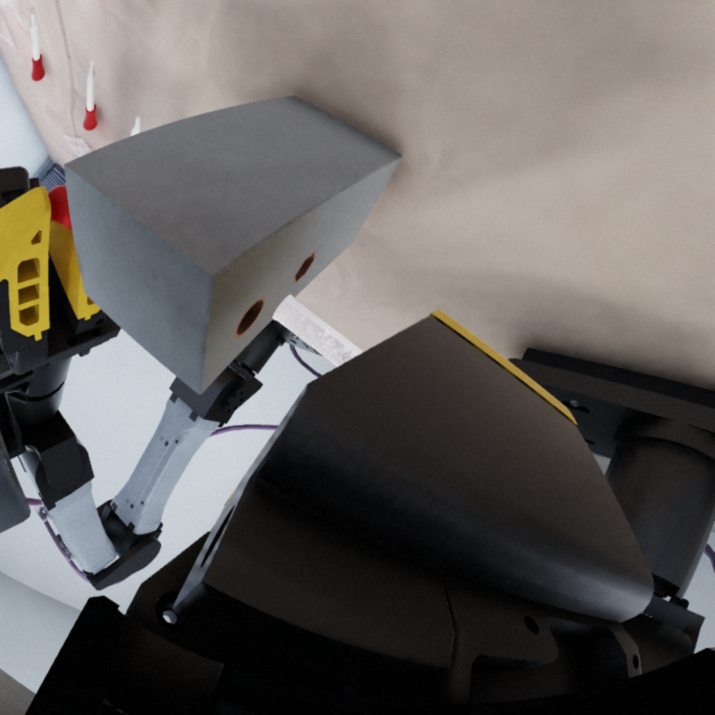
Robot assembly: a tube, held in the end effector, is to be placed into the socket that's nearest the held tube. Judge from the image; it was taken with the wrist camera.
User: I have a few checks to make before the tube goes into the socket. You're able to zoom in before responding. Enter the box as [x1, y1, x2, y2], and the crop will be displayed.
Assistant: [230, 170, 420, 360]
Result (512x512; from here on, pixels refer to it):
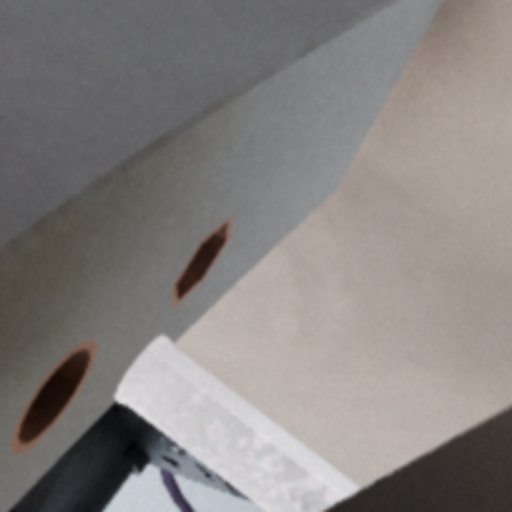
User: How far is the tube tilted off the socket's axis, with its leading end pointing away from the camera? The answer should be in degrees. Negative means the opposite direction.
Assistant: -1.7
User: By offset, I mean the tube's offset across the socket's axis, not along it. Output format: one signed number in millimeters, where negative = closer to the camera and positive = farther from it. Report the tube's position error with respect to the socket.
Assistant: -4.3
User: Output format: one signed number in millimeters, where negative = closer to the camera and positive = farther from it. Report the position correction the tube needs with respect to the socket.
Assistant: 4.3
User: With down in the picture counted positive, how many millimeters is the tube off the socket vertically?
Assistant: -6.8 mm
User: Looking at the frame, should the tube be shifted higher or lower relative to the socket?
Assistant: Lower
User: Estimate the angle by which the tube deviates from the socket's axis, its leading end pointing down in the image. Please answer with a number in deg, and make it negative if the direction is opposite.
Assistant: -1.7
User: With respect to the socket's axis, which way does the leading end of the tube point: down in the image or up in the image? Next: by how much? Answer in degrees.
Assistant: Up, 1.7°
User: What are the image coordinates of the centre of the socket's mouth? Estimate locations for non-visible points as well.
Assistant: (54, 396)
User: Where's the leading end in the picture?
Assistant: (139, 367)
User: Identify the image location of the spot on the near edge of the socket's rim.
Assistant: (40, 389)
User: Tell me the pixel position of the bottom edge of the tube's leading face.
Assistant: (114, 399)
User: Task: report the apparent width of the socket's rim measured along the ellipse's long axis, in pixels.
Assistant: 115 px
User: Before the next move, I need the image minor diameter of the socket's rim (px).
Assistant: 30 px
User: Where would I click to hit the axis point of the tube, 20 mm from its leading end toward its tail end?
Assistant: (315, 501)
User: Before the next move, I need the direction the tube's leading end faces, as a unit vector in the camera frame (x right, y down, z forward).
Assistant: [-0.79, -0.61, -0.07]
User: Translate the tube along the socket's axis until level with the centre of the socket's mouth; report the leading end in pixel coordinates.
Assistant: (87, 330)
